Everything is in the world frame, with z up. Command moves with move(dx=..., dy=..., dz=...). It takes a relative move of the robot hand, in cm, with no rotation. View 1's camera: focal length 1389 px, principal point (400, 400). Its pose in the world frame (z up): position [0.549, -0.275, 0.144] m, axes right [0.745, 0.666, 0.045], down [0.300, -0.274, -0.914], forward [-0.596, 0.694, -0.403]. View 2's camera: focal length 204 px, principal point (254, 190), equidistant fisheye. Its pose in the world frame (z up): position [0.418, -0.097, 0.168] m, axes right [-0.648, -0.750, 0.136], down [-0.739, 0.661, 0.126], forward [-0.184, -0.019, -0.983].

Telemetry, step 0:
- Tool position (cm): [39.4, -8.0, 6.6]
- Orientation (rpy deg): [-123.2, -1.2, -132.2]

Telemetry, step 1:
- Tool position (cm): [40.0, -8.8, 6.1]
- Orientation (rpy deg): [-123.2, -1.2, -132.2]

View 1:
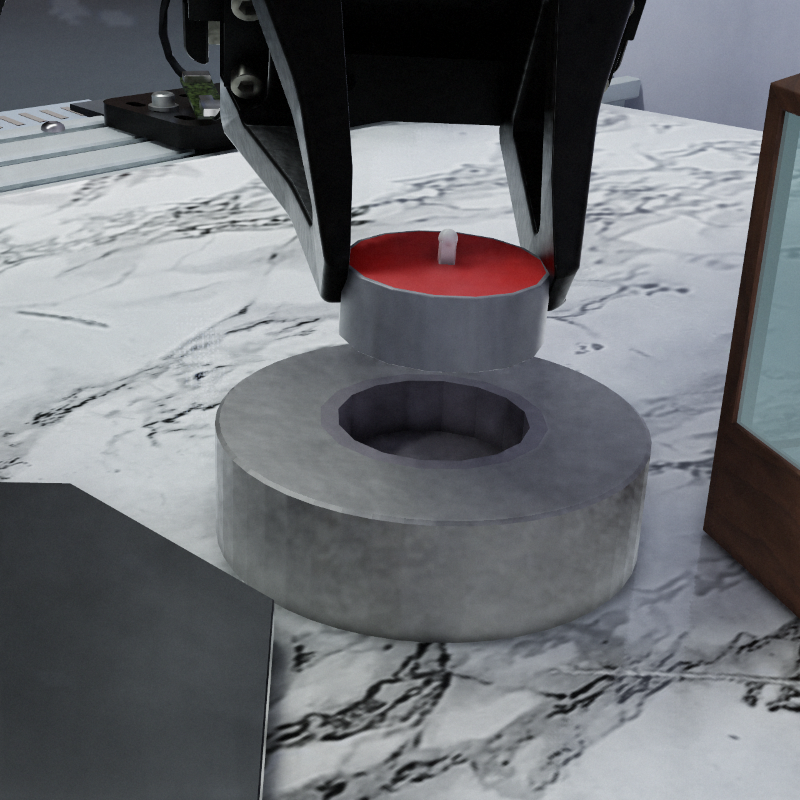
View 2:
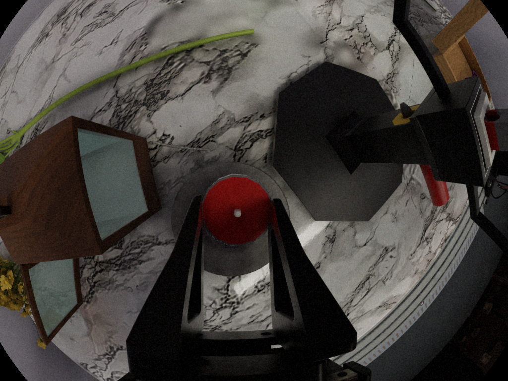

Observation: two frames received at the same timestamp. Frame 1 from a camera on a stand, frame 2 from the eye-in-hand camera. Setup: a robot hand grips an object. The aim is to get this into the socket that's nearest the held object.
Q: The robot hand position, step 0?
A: [39.4, -8.0, 6.6]
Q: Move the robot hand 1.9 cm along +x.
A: move(dx=1.9, dy=0.0, dz=0.0)
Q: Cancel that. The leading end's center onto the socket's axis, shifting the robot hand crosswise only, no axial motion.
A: move(dx=-1.2, dy=1.4, dz=0.0)
